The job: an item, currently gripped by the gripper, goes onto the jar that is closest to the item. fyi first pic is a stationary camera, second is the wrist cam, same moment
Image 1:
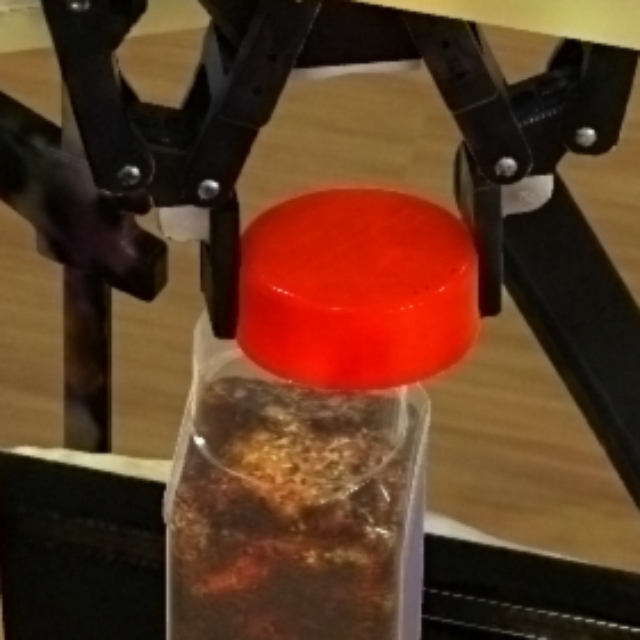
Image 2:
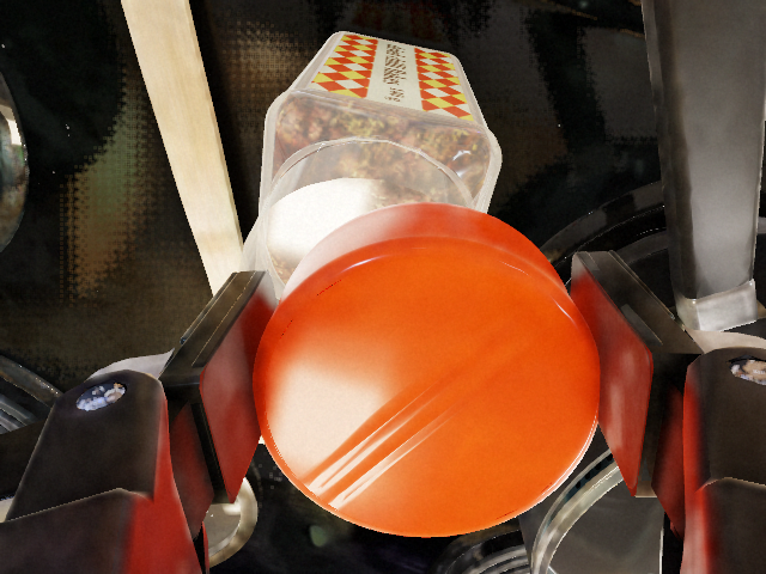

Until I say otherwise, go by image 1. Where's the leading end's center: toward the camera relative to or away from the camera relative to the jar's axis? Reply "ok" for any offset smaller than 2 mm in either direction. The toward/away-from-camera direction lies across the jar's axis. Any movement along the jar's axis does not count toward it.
Toward

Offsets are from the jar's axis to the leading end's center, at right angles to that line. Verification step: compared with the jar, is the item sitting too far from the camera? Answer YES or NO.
NO

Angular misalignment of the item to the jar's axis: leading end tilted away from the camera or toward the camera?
Toward

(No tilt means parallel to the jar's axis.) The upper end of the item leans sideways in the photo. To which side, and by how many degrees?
Left, 2.3°

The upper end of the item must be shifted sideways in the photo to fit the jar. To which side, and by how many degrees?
Right, 2.3°

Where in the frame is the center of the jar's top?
(301, 343)

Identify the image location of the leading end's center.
(356, 326)

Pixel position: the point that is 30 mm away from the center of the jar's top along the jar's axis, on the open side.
(304, 249)

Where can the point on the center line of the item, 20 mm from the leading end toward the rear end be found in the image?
(355, 252)

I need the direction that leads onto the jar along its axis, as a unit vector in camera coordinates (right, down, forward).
[-0.01, 0.74, 0.67]

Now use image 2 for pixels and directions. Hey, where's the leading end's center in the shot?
(422, 345)

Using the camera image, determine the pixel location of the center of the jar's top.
(361, 294)

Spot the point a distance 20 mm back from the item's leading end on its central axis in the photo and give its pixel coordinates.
(423, 403)

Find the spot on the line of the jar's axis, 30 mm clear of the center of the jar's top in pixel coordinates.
(350, 398)

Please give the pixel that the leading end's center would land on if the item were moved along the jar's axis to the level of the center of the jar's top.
(420, 315)

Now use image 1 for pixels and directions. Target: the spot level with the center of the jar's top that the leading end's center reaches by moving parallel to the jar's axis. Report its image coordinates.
(354, 358)

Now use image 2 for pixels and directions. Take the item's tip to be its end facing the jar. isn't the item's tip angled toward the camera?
no

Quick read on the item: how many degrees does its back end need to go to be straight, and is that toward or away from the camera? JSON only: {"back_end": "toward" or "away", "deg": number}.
{"back_end": "away", "deg": 11.4}
